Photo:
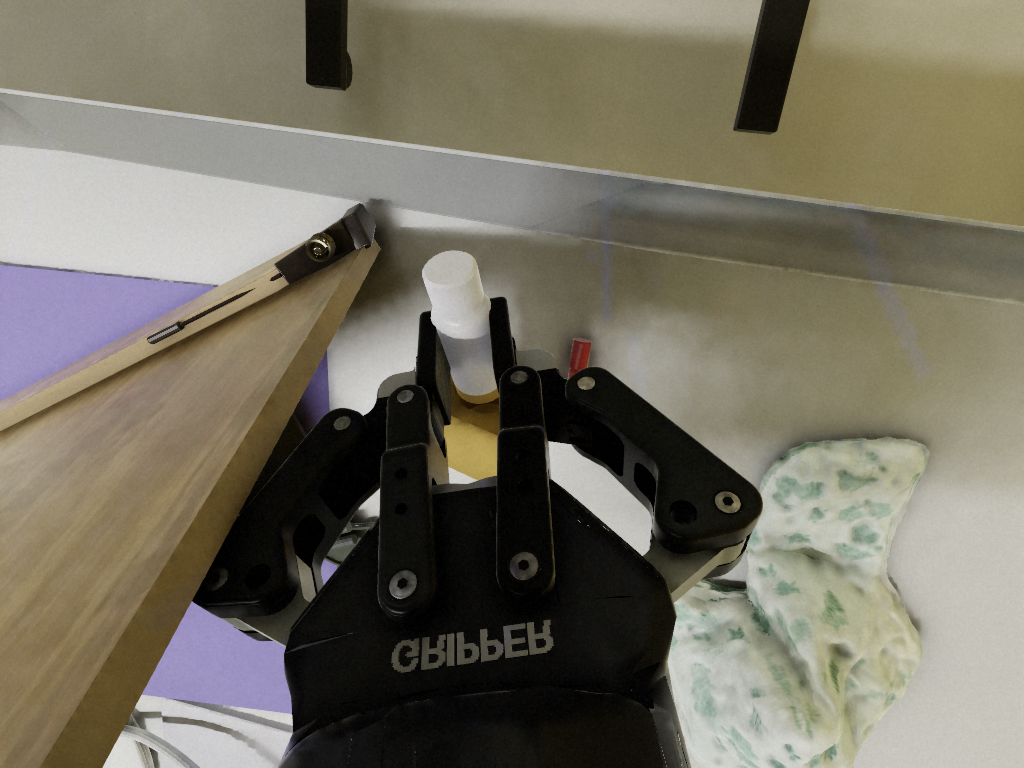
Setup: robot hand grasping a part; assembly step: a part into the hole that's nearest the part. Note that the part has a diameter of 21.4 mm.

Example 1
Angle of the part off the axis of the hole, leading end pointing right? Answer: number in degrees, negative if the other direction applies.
8
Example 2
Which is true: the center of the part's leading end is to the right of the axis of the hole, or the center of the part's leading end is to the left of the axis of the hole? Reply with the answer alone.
left
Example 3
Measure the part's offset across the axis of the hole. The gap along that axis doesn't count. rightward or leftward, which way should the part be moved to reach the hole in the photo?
rightward
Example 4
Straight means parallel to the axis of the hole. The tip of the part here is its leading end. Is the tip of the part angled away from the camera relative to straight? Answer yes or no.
yes
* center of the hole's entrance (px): [487, 386]
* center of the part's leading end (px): [482, 384]
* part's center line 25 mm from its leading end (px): [471, 345]
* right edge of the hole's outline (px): [519, 384]
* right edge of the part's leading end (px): [507, 381]
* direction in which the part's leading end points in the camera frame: [0.12, 0.58, 0.80]
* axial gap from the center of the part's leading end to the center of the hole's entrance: 1.7 mm
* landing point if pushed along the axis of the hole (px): [482, 387]
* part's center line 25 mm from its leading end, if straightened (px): [480, 342]
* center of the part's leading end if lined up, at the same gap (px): [486, 384]
